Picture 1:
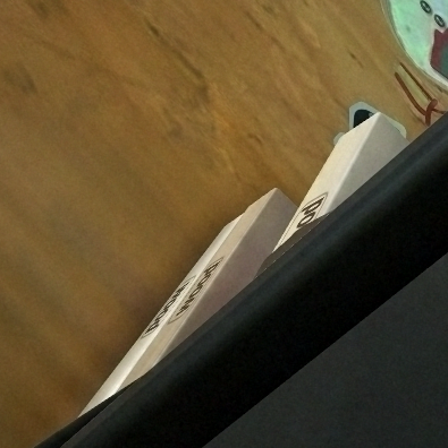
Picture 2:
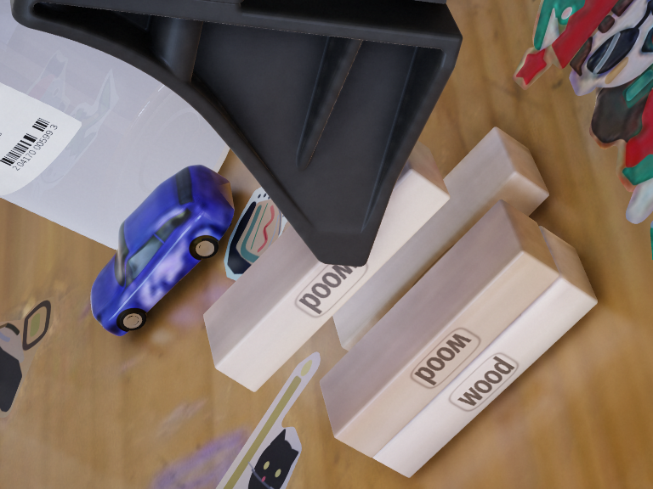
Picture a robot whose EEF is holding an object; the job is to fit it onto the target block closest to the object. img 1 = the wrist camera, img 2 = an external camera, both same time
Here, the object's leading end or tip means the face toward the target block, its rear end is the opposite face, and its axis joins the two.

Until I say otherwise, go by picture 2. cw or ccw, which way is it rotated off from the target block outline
ccw
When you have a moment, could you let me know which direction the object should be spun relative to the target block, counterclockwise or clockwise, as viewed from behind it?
Clockwise
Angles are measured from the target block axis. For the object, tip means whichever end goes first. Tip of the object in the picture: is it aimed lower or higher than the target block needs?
lower
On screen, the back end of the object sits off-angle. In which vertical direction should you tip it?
Down
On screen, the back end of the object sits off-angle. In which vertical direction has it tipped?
Up
